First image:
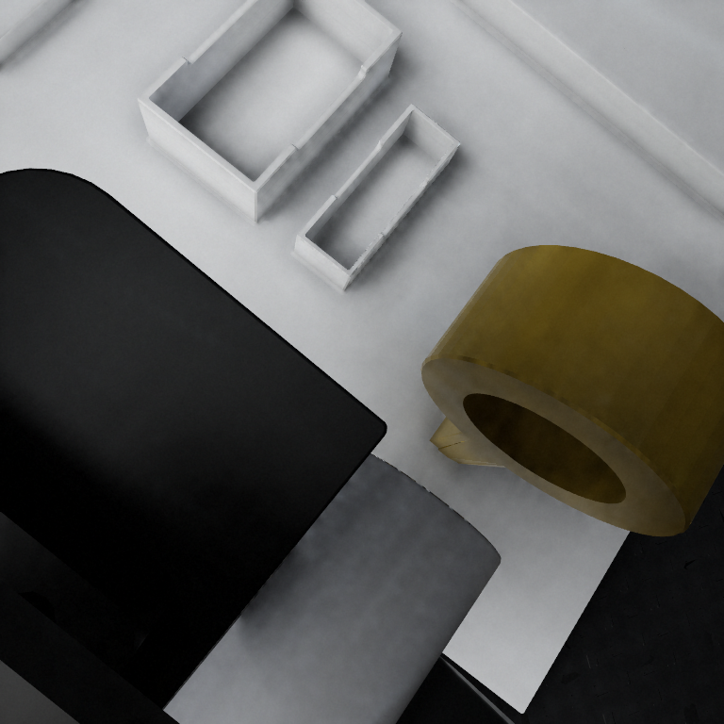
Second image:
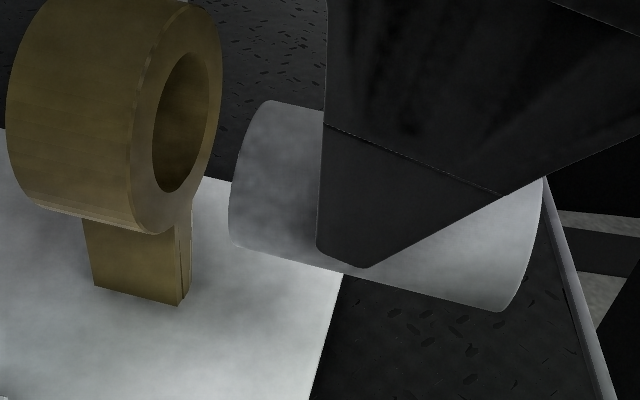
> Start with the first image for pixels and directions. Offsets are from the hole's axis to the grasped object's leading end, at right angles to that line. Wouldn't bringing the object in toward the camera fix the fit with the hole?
No
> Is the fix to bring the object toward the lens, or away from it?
Away from the lens, 2.4 mm.
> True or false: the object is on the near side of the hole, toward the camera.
True
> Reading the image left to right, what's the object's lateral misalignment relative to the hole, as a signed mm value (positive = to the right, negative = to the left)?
-11.6 mm
